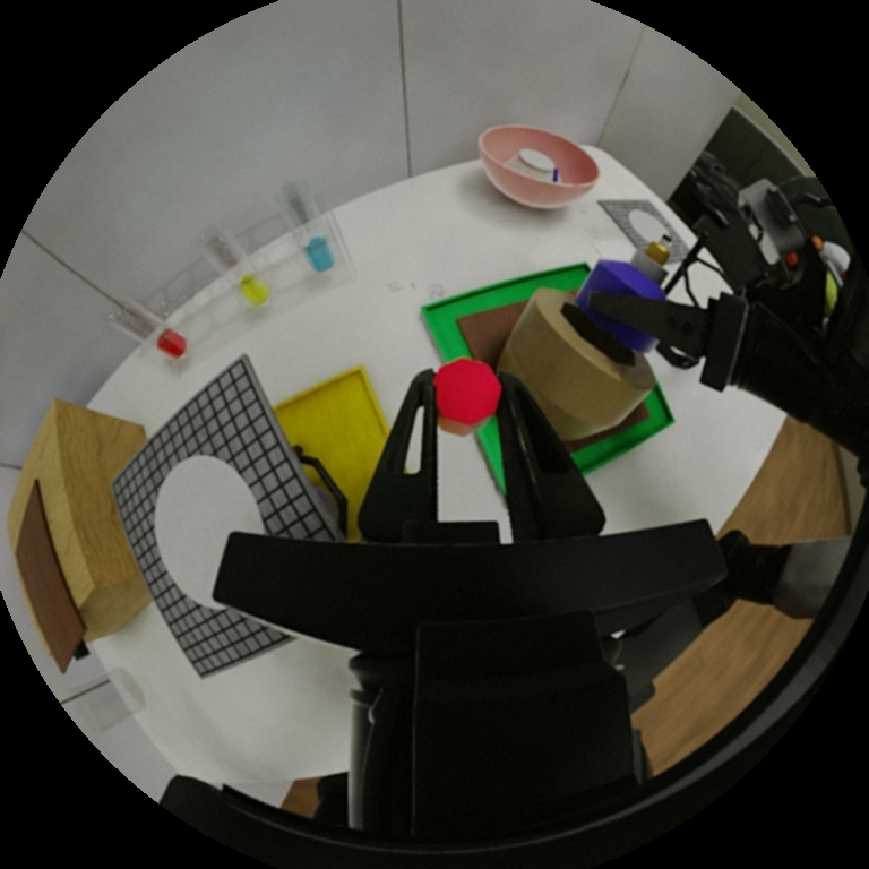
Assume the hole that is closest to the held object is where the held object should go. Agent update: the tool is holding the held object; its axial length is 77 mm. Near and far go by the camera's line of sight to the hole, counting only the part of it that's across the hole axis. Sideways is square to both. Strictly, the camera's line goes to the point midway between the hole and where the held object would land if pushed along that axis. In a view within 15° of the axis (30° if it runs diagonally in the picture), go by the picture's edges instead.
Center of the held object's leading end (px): [613, 322]
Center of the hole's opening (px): [599, 332]
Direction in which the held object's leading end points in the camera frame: [-0.28, 0.61, 0.74]
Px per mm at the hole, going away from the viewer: 0.4
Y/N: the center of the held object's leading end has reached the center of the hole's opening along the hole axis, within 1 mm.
No
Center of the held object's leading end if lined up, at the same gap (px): [607, 321]
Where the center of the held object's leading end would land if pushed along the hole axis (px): [605, 333]
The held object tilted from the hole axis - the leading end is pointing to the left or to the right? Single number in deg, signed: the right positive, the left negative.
1.9
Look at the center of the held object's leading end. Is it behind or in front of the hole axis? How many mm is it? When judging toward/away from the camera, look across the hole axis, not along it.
Can't tell exactly from this view: probably between 0.0 mm and 13.0 mm behind. A closer look or another angle would help.
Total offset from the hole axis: 7.9 mm
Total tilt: 1.9 degrees
